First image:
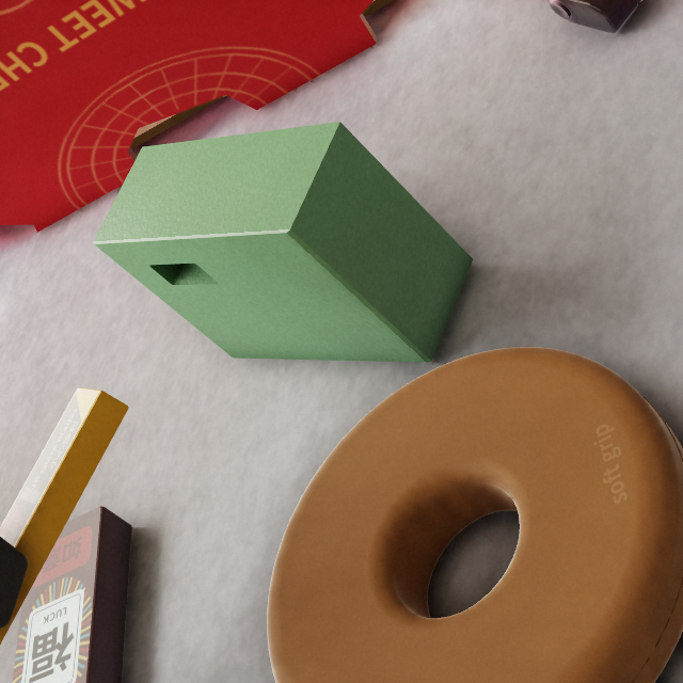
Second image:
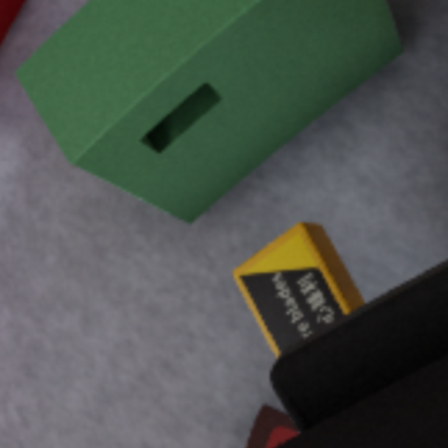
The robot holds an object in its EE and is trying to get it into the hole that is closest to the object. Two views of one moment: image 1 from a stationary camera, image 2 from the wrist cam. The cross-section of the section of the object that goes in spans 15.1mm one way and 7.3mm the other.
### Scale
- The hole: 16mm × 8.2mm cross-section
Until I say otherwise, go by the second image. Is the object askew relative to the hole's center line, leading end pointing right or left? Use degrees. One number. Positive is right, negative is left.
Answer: 8.3
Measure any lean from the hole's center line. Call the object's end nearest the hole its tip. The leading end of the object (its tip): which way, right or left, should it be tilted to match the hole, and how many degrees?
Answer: Left, 8.3°
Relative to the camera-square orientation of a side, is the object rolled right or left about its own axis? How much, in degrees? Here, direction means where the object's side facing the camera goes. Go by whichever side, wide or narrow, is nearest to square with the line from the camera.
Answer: 24.8 deg left
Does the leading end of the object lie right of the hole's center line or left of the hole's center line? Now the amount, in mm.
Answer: 0.4 mm left
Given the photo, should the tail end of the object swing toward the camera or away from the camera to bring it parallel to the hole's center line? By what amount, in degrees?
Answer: 4.2 deg toward
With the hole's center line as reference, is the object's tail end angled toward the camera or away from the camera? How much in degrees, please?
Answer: 4.2 deg away
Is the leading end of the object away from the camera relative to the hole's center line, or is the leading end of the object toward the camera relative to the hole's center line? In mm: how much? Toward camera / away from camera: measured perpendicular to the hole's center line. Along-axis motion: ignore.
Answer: 4.7 mm toward
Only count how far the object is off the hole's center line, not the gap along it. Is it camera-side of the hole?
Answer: Yes.
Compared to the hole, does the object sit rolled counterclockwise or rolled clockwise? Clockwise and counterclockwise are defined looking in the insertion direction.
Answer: Counterclockwise
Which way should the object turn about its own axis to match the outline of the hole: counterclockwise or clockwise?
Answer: Clockwise
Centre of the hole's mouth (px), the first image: (183, 274)
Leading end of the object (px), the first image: (103, 396)
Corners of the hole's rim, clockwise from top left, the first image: (148, 265), (195, 263), (219, 283), (172, 285)
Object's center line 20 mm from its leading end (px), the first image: (57, 480)
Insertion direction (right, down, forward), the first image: [0.37, -0.85, 0.37]
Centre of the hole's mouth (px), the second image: (181, 118)
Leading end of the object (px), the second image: (275, 246)
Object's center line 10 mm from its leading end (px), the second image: (304, 299)
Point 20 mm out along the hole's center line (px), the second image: (239, 194)
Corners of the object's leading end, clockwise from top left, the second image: (229, 271), (301, 219), (321, 222), (252, 271)
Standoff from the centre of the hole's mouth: 33.7 mm
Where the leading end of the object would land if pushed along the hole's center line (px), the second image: (171, 108)
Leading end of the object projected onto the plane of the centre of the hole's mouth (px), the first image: (170, 262)
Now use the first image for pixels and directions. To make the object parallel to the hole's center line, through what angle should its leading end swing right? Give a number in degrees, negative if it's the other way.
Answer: -2.4
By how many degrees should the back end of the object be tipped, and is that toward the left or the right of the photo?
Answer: 2.4°, toward the right.
